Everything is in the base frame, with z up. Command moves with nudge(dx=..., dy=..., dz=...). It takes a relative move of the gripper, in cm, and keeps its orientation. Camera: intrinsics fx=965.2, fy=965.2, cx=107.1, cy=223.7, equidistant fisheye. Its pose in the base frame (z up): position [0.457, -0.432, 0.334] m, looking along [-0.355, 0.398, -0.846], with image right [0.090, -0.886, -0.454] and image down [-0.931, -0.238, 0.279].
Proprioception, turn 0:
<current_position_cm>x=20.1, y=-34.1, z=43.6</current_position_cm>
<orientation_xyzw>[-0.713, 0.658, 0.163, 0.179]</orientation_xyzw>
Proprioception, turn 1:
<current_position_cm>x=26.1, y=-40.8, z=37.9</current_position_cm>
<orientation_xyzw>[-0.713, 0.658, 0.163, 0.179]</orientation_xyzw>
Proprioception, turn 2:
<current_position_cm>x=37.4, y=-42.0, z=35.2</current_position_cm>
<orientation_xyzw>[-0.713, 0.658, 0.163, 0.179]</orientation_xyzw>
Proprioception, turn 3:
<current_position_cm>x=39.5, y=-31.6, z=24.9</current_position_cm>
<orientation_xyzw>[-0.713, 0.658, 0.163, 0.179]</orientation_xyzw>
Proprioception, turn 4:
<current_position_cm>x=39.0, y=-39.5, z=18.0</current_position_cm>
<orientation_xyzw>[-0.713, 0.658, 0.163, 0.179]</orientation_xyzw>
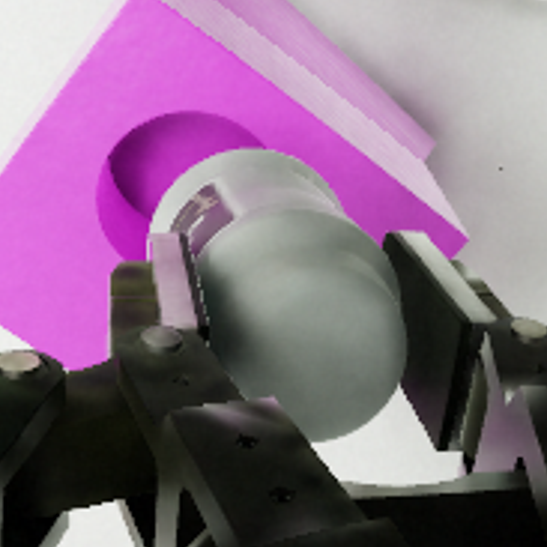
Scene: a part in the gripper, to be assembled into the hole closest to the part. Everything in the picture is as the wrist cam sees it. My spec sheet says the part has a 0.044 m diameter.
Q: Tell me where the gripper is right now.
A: x=39.0, y=-39.5, z=18.0
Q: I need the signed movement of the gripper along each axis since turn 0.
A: x=18.9, y=-5.4, z=-25.6
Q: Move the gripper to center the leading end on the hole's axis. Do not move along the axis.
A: nudge(dx=-0.5, dy=1.2, dz=0.5)
